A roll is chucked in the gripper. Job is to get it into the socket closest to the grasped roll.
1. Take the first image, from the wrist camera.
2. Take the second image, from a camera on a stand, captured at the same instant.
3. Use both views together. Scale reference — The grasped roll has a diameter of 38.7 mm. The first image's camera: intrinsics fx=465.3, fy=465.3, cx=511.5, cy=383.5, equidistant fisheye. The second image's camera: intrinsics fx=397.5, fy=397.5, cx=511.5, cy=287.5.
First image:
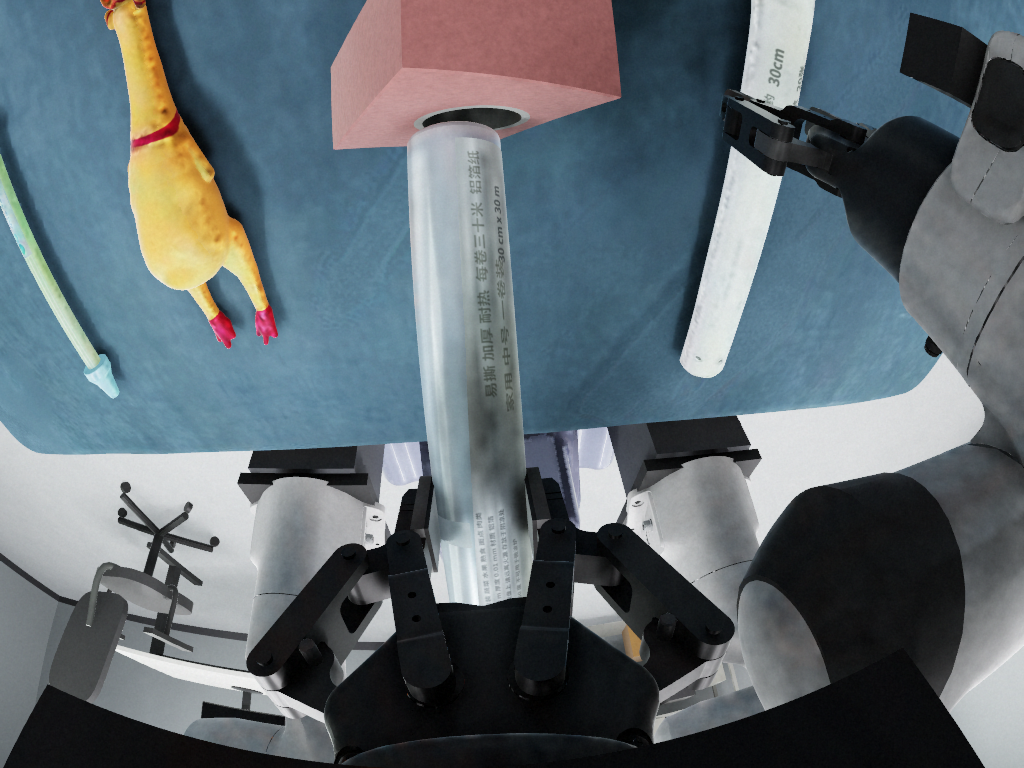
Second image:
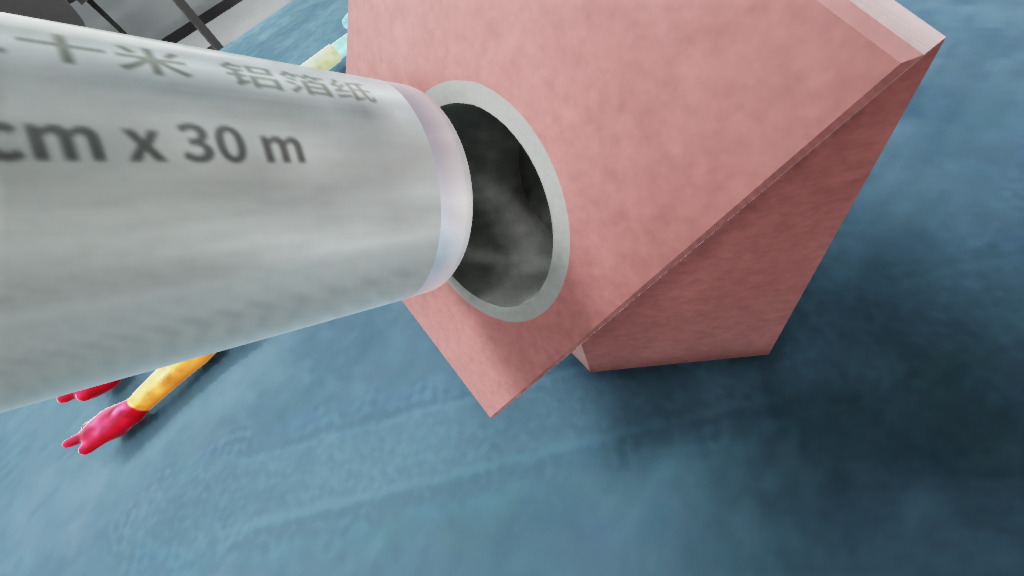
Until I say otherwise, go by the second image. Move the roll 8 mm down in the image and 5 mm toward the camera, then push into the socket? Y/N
No. Tilt the roll's tail end 11° down in the image and 7° away from the camera, pivoting on its leading end. Then make that move, and push it straight in.
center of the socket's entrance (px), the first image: [472, 120]
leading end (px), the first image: [453, 139]
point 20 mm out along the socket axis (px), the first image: [474, 165]
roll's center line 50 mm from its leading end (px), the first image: [460, 253]
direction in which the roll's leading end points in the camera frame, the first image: [-0.08, -0.99, -0.10]
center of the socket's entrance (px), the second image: [472, 214]
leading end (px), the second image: [411, 195]
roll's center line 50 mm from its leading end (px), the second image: [14, 218]
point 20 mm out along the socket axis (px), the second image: [386, 249]
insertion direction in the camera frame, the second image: [0.69, -0.41, 0.60]
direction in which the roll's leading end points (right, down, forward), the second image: [0.66, -0.22, 0.72]
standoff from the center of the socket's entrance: 9 mm
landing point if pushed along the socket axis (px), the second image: [446, 183]
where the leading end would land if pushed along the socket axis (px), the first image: [452, 120]
